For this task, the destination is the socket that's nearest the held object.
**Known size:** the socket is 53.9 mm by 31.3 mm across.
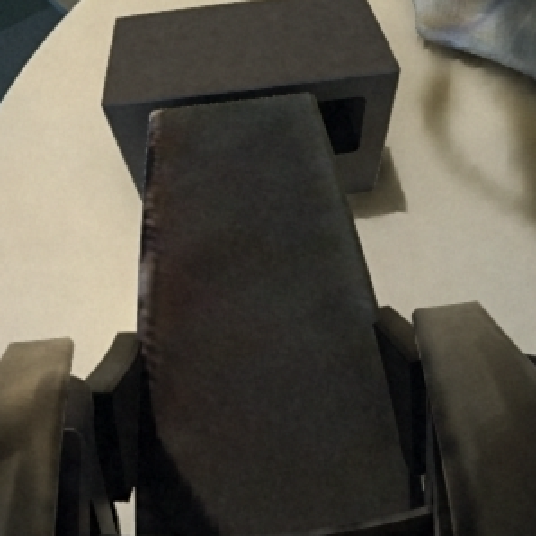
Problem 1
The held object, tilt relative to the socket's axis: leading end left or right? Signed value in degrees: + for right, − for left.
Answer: -1
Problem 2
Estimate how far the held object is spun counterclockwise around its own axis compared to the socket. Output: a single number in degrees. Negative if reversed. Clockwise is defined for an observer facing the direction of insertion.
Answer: 0
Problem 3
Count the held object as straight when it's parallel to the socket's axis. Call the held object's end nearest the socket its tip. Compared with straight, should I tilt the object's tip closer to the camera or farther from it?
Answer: Closer to the camera.
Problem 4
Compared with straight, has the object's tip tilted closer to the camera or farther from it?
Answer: Farther from the camera.
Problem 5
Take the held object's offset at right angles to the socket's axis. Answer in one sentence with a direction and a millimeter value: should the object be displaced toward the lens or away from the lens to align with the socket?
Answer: It should be displaced 17 mm away from the lens.
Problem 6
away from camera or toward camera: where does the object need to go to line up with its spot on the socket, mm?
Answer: away from camera, 17 mm
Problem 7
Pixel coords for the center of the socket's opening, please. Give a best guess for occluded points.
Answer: x=289, y=134
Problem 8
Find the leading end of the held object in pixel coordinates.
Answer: x=235, y=130
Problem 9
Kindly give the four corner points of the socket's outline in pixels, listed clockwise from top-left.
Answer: x=207, y=114, x=367, y=94, x=358, y=151, x=218, y=169
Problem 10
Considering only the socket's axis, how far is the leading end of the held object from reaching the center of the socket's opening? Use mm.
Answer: 9 mm
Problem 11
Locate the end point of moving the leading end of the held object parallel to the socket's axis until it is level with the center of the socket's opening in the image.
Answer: x=233, y=110
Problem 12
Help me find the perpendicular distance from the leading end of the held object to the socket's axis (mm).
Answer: 24
